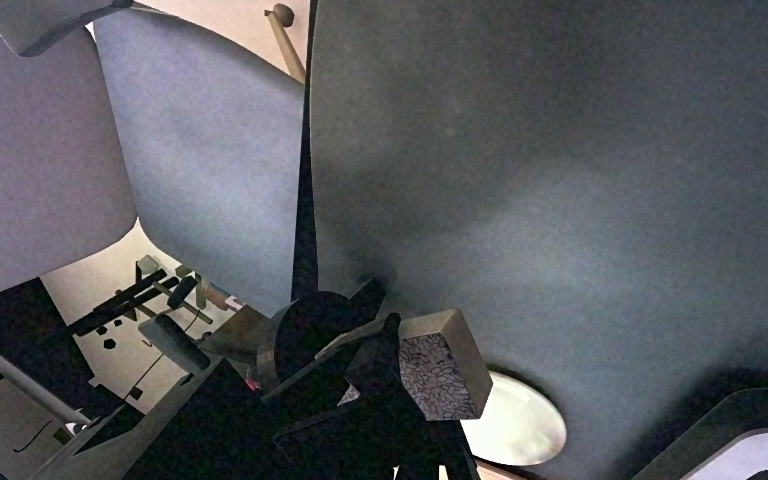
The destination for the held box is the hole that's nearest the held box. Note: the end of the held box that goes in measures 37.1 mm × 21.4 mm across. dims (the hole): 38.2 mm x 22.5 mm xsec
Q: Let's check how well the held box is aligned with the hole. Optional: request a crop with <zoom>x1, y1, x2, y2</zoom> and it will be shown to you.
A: <zoom>240, 200, 520, 480</zoom>
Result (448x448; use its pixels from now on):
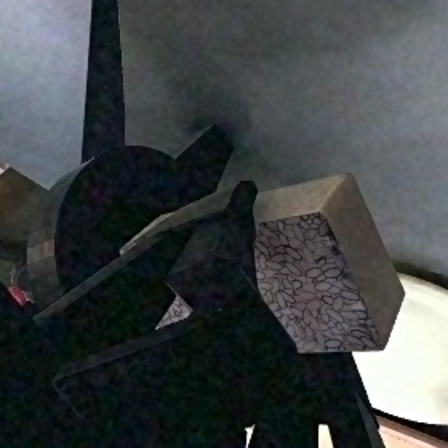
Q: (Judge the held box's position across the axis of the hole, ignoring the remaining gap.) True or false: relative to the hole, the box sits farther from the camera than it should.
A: False
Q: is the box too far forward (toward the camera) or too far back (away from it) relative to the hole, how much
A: too far forward, 4.8 mm
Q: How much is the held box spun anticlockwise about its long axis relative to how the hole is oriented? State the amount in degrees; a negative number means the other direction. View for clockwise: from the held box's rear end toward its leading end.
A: -14
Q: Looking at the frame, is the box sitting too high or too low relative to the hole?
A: Too low
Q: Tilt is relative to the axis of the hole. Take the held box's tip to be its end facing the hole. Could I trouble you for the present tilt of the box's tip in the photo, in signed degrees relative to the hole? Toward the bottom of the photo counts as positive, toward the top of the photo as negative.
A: -4°
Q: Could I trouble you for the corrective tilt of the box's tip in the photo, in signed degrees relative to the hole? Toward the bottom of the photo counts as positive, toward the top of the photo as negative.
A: +4°
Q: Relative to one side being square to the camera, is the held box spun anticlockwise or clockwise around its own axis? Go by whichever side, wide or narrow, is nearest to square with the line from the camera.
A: Anticlockwise
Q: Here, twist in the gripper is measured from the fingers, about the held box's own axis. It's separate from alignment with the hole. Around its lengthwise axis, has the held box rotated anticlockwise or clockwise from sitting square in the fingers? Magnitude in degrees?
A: Clockwise, 14 deg
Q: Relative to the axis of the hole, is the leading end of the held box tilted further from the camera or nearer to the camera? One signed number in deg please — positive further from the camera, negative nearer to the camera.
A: -6
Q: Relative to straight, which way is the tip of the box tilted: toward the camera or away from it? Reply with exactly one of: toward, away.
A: toward
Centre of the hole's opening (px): (150, 243)
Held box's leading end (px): (162, 282)
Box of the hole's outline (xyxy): [95, 181, 198, 309]
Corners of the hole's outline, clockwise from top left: (132, 181), (198, 257), (168, 309), (95, 227)
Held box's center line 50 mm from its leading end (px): (290, 266)
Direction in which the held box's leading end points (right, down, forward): [-0.77, 0.31, 0.56]
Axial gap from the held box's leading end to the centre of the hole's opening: 8.5 mm
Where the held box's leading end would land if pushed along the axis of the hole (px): (147, 286)
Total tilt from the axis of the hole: 7 deg
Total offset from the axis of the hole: 14.0 mm
